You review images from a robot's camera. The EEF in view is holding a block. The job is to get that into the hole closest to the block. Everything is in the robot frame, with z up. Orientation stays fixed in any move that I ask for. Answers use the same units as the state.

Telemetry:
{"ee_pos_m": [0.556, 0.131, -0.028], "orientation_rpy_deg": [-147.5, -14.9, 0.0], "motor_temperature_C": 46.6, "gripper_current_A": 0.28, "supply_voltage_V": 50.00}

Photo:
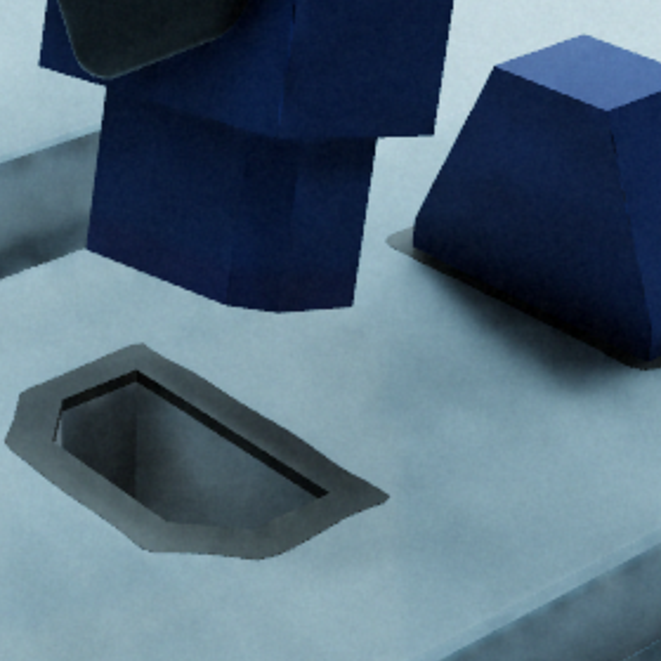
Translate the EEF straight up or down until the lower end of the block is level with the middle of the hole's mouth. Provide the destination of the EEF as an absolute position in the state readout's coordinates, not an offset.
[0.556, 0.131, -0.043]
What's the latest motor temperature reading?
46.6 C
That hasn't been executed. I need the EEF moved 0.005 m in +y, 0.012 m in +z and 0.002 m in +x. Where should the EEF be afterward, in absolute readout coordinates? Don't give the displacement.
[0.558, 0.136, -0.016]
